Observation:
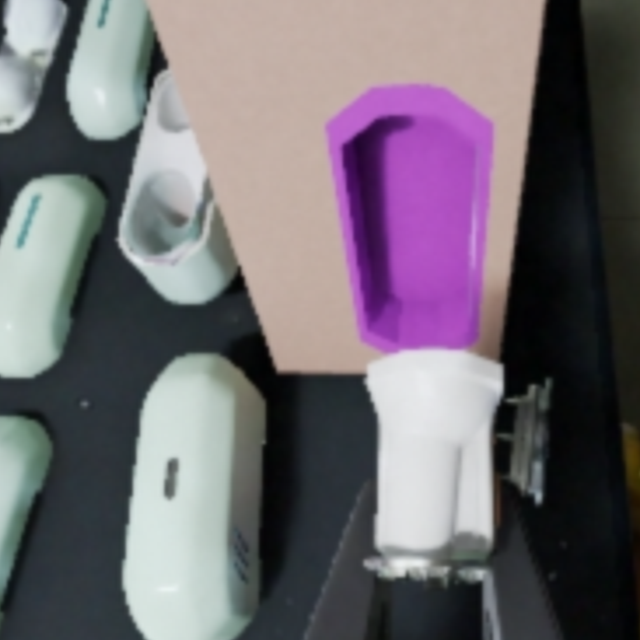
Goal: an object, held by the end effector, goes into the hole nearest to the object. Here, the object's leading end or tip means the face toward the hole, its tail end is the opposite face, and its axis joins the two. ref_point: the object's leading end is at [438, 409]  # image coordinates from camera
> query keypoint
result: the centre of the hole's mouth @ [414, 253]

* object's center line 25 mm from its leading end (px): [437, 579]
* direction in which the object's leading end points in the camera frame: [0.02, -0.92, 0.39]
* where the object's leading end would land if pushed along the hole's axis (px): [440, 254]
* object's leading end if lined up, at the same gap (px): [407, 407]

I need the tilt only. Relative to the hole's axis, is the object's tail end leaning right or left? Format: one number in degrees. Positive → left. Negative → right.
-1

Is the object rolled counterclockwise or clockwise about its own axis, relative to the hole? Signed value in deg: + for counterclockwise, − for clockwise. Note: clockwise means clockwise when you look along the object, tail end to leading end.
1

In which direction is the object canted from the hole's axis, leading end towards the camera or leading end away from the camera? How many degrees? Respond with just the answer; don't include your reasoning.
towards, 14 degrees

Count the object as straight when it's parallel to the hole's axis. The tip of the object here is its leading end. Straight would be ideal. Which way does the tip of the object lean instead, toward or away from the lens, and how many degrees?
Toward the lens, 14°
